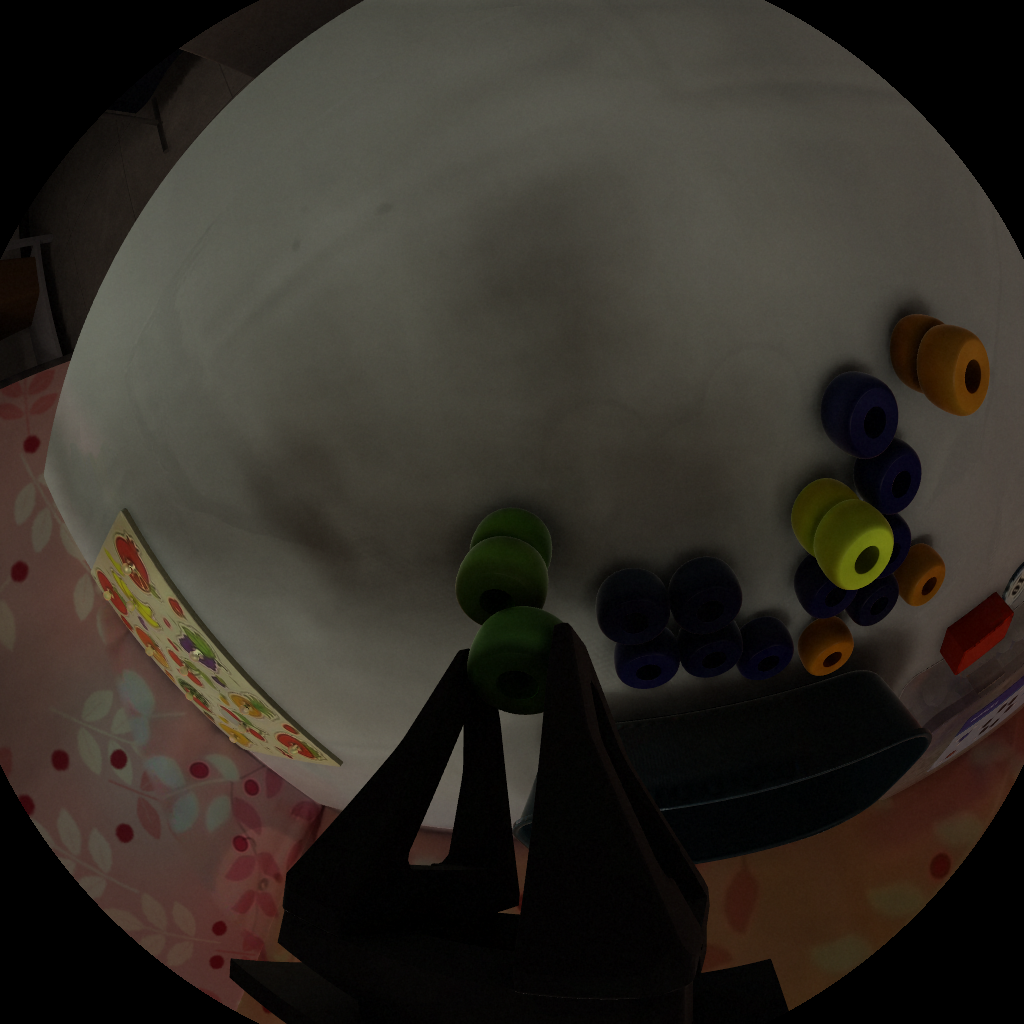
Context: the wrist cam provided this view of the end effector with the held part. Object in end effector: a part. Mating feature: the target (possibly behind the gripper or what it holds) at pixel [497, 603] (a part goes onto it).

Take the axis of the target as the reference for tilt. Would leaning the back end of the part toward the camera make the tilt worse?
Yes

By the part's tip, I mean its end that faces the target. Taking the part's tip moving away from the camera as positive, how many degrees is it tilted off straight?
7°

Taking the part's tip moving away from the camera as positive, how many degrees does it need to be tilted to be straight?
-7°

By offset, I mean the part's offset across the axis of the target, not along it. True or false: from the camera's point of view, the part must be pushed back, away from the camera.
False

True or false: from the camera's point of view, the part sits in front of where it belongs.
False

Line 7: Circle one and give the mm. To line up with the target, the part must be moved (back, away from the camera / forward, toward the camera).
Forward, toward the camera, 4 mm

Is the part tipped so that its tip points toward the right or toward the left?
Its tip points toward the right.

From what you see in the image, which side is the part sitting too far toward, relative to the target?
The right

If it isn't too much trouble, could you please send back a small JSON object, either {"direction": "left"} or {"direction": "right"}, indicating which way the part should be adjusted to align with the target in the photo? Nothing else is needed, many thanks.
{"direction": "left"}

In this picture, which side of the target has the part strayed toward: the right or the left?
It has strayed toward the right.
